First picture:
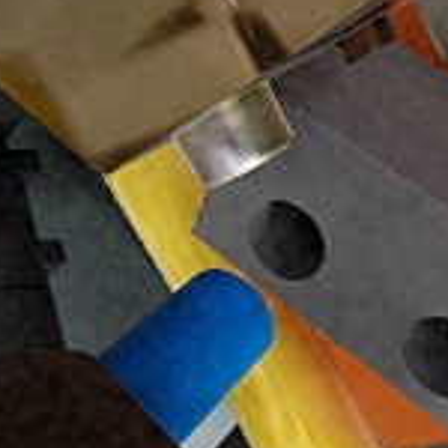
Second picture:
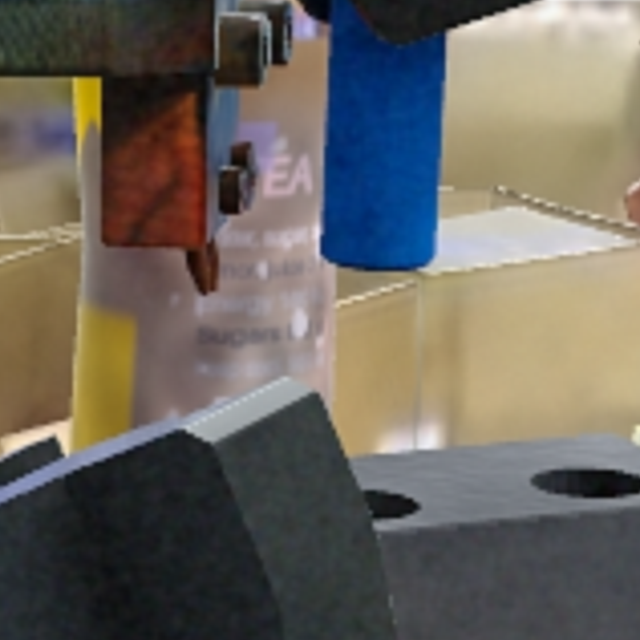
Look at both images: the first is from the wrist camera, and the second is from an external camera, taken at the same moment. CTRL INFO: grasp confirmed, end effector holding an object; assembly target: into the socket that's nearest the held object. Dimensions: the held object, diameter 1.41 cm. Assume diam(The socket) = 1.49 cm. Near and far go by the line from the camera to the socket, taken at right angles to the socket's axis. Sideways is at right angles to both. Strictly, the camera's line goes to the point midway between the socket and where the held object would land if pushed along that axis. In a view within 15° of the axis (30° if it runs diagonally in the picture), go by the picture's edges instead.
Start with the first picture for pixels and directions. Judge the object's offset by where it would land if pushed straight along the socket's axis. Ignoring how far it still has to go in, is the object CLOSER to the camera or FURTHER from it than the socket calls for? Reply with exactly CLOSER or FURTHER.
CLOSER
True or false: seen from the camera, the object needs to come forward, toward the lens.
False
